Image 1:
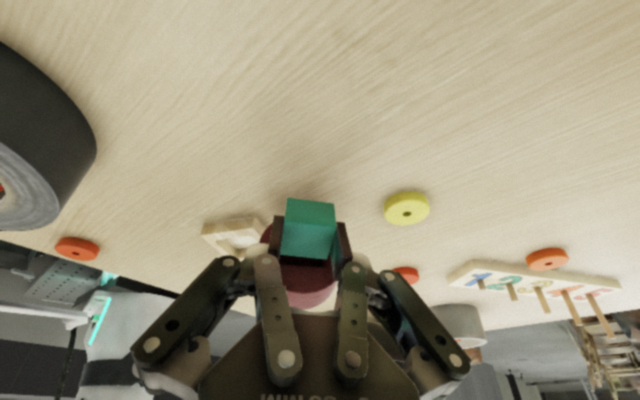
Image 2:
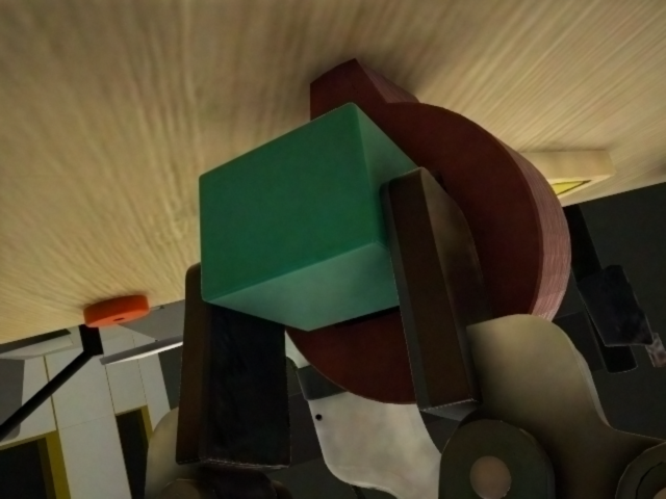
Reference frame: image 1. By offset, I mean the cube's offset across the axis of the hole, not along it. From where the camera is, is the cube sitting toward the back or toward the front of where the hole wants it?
front
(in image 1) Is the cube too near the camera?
Yes
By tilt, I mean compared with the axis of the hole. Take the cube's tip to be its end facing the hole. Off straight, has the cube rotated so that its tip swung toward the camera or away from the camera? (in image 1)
Toward the camera
